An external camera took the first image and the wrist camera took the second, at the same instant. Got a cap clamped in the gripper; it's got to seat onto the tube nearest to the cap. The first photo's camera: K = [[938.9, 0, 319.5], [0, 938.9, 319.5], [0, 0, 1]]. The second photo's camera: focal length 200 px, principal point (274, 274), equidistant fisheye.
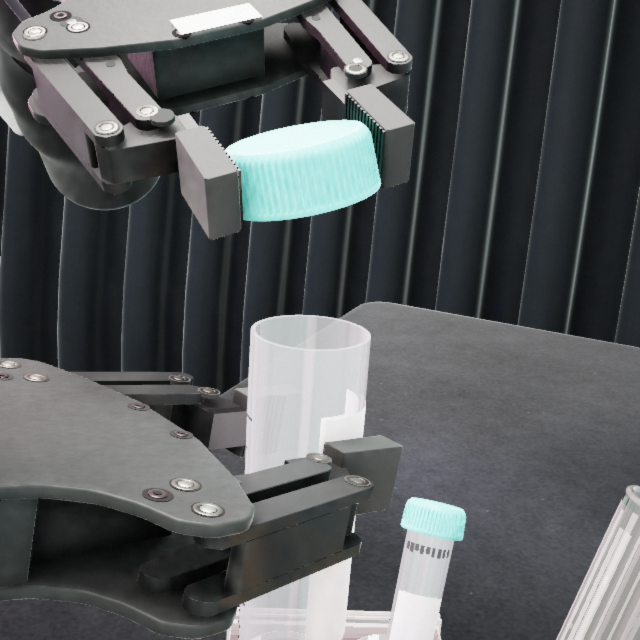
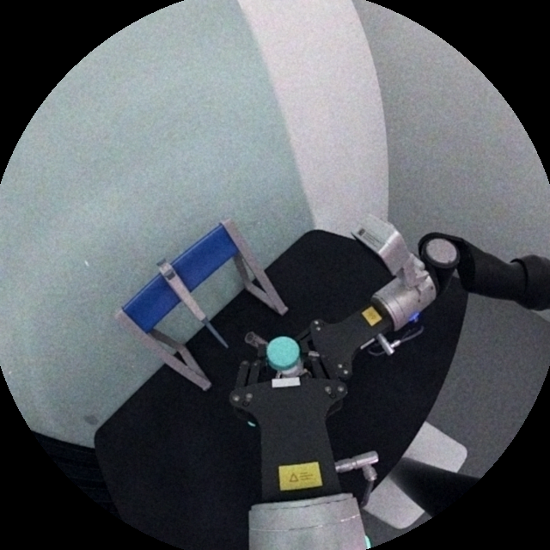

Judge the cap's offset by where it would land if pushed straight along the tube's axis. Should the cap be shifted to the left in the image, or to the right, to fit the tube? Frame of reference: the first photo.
It should be shifted to the right.
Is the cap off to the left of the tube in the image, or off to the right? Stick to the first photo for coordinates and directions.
It's off to the left.
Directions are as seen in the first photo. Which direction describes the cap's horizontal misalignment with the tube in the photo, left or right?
Left
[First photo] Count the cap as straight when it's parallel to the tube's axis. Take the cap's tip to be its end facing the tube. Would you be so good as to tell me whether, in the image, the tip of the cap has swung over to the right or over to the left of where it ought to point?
It has swung 14° over to the right.
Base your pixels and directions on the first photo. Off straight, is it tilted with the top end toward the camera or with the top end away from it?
Top toward
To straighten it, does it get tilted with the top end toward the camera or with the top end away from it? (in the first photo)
Top away
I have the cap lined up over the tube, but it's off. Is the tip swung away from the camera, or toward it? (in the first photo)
Away from the camera.
